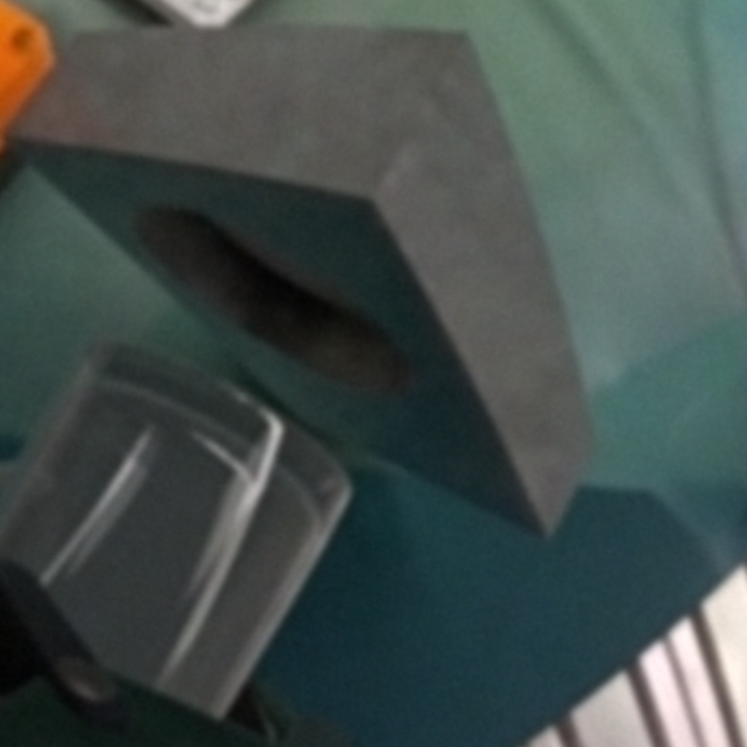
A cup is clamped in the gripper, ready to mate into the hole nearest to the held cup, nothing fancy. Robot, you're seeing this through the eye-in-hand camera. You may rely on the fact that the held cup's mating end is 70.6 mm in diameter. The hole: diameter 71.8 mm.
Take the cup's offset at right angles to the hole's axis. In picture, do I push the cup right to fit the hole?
No

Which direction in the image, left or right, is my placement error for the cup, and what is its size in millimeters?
Right, 3.7 mm

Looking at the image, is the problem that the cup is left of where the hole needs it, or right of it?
It's right of it.

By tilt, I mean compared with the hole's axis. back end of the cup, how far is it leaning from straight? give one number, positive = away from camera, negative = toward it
-7.7°

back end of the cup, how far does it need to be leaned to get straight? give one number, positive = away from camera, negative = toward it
+7.7°

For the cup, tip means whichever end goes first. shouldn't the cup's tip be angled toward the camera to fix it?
yes

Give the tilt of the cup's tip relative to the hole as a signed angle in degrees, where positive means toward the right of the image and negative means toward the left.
-2.7°

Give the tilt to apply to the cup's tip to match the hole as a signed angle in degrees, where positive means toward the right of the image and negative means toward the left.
+2.7°

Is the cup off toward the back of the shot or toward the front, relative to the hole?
Toward the back

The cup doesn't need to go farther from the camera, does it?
No, it doesn't.
